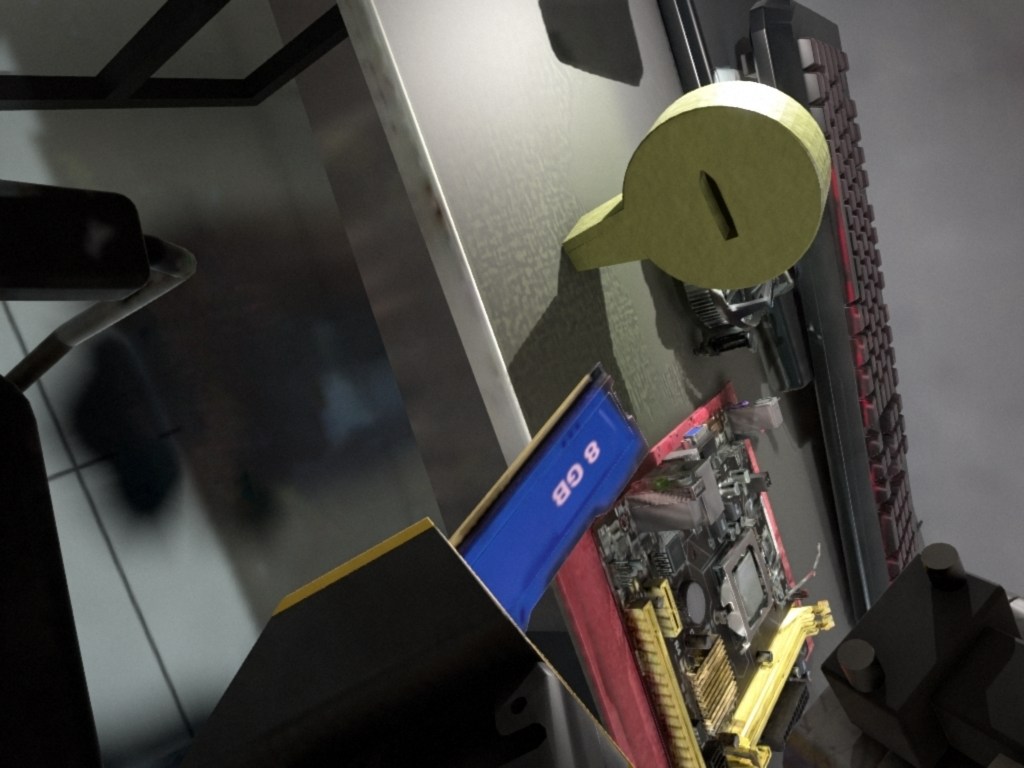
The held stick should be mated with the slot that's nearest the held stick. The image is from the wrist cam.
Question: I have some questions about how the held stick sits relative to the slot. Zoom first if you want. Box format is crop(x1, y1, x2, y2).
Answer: crop(270, 0, 890, 620)
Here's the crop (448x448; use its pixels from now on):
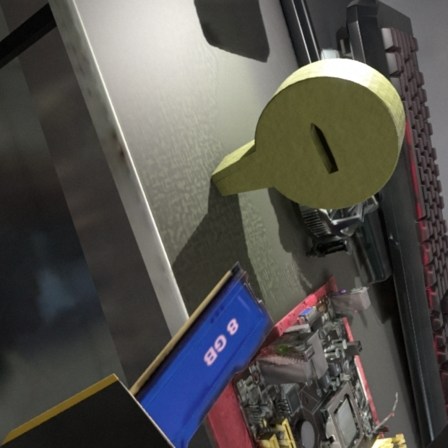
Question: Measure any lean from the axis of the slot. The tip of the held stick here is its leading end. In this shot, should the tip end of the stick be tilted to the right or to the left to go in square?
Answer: It should be tilted to the left.
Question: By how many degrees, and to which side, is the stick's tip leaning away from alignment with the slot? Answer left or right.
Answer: 9 degrees, right
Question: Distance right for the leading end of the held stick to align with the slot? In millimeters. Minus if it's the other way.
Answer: +0.2
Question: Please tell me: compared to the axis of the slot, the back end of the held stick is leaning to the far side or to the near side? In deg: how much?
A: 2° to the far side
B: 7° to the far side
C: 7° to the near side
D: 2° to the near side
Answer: B
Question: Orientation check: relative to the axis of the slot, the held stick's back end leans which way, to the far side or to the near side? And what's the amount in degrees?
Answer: 7° to the far side
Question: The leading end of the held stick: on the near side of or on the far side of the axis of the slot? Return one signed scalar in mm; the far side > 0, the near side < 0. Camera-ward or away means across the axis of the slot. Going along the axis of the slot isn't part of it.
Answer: -0.1
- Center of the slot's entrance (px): [323, 148]
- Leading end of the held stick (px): [254, 293]
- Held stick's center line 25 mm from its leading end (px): [224, 332]
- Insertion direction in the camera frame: [0.40, -0.61, 0.69]
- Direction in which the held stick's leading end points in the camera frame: [0.55, -0.60, 0.57]
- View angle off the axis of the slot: 28°
